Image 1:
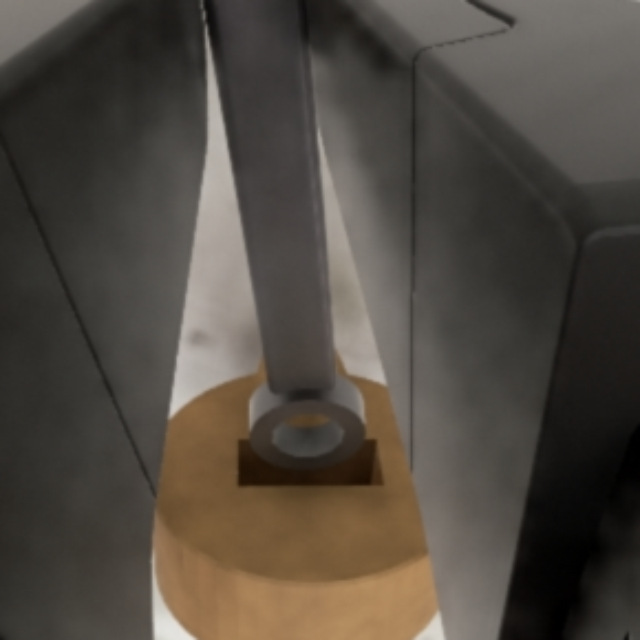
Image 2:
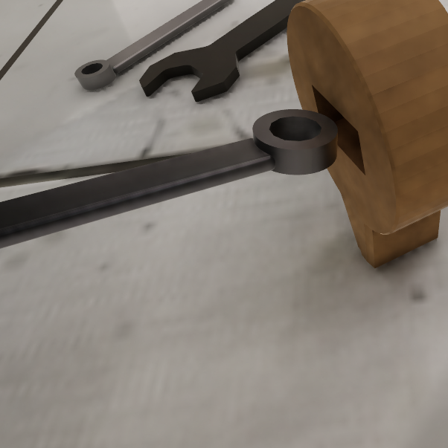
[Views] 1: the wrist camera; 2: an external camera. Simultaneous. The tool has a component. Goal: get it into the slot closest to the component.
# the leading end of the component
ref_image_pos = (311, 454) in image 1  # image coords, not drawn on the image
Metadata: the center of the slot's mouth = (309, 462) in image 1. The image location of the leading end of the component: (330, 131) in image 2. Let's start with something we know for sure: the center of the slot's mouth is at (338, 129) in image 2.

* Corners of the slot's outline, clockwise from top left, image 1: (237, 439), (376, 439), (384, 485), (237, 486)
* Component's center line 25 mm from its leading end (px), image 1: (296, 351)
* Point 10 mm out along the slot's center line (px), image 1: (312, 414)
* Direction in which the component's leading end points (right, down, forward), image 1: [0.04, 0.61, 0.79]
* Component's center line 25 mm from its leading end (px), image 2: (225, 160)
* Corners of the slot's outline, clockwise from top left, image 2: (311, 84), (357, 131), (365, 175), (321, 127)
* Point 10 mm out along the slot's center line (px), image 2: (297, 146)
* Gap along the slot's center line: 2 mm
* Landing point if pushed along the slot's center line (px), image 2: (337, 128)
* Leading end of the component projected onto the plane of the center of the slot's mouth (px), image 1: (310, 462)
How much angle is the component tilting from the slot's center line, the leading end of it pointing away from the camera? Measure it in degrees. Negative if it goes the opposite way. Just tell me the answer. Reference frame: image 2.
14
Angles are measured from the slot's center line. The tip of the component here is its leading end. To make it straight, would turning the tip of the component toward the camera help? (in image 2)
Yes
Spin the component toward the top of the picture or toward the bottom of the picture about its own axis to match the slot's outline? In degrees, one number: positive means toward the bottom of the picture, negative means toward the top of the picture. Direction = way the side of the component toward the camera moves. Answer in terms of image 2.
-1
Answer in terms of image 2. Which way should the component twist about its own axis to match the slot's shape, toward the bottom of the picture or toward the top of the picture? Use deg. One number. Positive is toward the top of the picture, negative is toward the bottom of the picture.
1
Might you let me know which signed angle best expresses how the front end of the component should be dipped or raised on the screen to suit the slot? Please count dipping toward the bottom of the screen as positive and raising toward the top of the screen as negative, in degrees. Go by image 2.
-6°
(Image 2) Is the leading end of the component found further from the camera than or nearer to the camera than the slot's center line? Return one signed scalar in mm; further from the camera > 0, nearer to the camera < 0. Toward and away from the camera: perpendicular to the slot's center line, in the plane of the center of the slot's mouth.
0
